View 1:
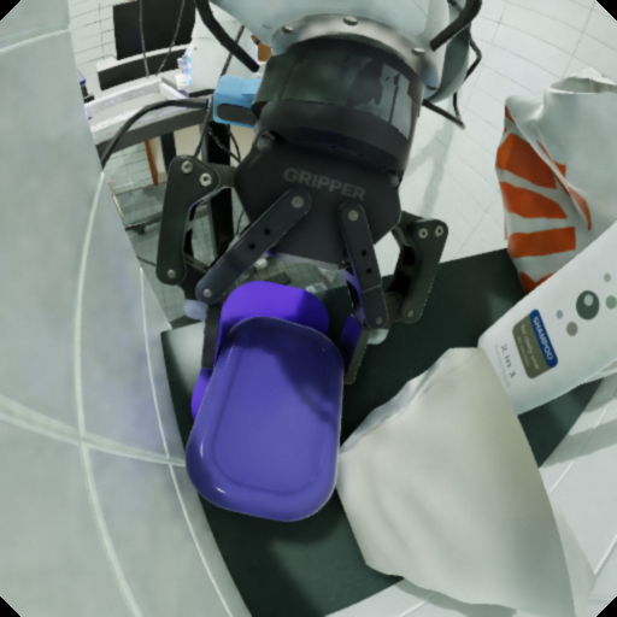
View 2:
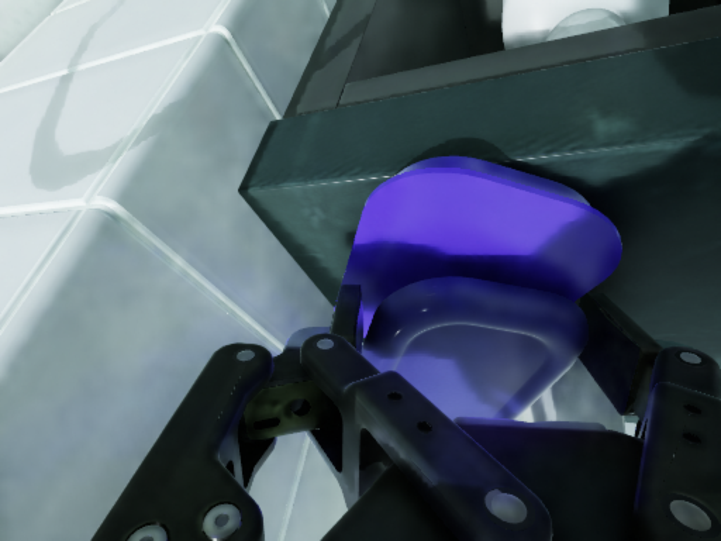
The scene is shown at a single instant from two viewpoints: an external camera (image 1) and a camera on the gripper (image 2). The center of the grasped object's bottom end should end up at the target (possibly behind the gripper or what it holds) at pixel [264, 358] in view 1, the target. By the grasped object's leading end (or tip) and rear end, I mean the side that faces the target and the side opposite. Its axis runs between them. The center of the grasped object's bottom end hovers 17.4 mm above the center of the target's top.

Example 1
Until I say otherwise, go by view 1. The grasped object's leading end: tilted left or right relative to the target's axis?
left
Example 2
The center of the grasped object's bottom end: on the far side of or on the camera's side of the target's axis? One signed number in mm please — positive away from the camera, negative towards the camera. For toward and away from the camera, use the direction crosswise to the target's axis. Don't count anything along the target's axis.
-33
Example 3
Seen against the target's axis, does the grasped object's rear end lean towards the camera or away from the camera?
away
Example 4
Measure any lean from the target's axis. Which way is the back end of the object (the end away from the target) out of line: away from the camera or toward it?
Away from the camera
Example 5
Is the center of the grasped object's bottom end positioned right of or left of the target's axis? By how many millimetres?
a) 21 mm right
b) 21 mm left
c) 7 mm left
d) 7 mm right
d
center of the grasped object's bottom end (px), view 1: (274, 405)
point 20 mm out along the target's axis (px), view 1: (264, 343)
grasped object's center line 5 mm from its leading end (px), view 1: (276, 401)
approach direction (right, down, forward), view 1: [-0.14, 0.53, 0.84]
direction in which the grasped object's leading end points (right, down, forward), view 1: [-0.29, 0.68, 0.67]
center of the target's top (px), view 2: (446, 296)
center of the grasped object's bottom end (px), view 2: (445, 380)
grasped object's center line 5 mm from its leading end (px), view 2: (446, 392)
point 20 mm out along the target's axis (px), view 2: (438, 351)
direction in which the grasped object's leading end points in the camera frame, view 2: [0.05, -0.72, 0.69]
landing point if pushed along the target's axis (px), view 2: (450, 338)
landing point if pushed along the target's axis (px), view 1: (273, 412)
